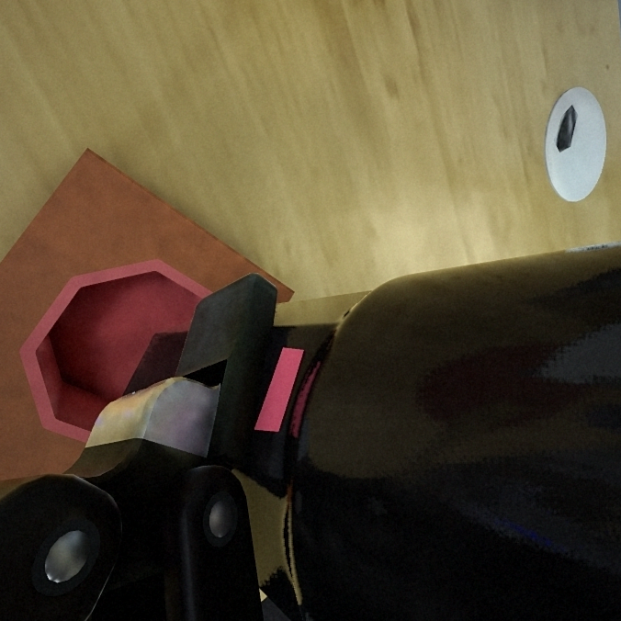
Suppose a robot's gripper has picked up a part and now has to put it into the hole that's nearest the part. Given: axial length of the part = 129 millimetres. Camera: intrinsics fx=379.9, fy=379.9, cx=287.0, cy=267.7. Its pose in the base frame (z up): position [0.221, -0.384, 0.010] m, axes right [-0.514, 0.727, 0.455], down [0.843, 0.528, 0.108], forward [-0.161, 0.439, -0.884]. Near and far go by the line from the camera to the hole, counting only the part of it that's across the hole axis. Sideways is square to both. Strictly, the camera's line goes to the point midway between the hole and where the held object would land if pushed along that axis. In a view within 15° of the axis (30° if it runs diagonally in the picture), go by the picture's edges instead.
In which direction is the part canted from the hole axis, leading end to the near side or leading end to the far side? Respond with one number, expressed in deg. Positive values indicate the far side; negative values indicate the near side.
3

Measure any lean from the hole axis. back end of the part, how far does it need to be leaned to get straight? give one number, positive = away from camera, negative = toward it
+3°

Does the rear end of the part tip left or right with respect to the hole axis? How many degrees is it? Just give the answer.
right, 20°

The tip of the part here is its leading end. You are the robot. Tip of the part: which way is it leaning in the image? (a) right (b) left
b

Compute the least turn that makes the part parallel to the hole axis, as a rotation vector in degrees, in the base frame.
[8, 18, 0]

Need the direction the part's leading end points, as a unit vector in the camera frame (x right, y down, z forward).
[-0.69, 0.08, 0.72]

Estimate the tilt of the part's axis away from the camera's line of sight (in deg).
33°

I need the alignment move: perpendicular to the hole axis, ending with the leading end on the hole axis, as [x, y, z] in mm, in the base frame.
[1.6, -20.4, 0.0]

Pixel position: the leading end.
(200, 393)

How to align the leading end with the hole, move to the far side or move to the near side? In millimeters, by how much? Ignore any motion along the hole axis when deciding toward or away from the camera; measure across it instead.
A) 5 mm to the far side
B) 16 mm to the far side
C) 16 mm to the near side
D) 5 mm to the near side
C

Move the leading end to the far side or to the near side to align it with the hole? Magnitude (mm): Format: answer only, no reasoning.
near side, 16 mm

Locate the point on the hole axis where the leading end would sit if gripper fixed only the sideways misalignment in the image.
(144, 372)

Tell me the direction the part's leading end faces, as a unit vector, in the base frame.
[0.31, -0.14, -0.94]

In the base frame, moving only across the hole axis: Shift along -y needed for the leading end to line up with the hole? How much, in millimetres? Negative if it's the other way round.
20

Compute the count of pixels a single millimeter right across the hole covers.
3.1

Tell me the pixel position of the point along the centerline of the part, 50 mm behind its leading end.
(306, 424)

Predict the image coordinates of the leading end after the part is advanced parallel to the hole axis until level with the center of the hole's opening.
(189, 376)

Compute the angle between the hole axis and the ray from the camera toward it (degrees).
19°

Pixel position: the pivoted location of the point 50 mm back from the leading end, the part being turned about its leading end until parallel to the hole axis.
(256, 481)

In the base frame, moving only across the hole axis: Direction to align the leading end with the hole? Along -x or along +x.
+x

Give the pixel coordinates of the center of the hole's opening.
(138, 357)

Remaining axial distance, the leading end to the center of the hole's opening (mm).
16 mm
